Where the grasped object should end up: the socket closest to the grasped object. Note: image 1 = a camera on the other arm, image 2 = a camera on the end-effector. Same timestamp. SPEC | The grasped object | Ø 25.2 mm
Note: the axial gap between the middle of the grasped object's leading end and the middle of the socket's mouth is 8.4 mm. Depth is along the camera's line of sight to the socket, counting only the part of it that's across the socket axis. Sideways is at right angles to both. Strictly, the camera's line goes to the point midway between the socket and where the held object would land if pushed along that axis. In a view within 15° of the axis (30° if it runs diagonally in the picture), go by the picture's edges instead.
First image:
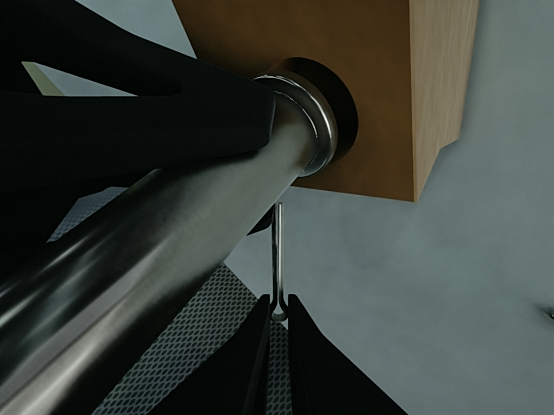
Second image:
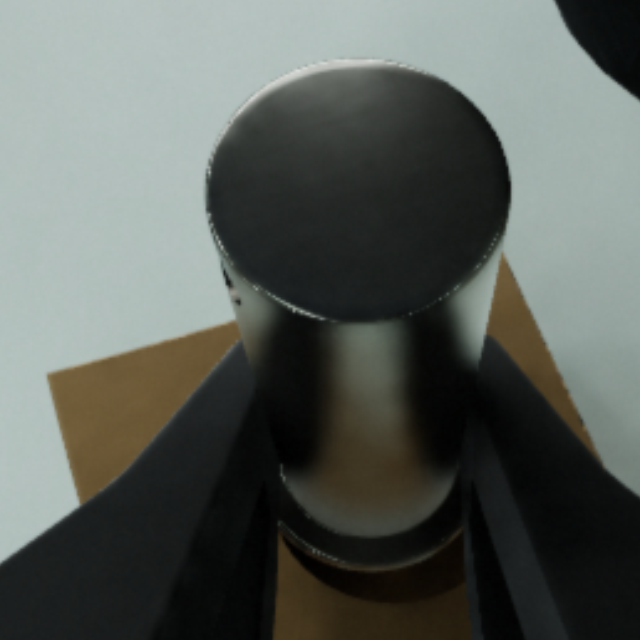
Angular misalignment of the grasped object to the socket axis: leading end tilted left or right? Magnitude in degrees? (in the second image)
0°
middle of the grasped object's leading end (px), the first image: (288,125)
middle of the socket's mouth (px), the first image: (303,117)
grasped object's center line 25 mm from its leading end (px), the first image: (217,190)
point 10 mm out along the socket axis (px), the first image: (282,137)
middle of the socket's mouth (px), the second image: (392,483)
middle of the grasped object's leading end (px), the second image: (370,461)
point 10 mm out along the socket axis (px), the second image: (393,461)
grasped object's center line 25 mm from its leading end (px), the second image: (366,389)
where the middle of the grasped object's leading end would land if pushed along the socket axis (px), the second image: (370,480)
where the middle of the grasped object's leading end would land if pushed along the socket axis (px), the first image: (305,109)
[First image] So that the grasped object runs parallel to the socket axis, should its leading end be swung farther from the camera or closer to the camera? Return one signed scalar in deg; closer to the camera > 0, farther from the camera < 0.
0
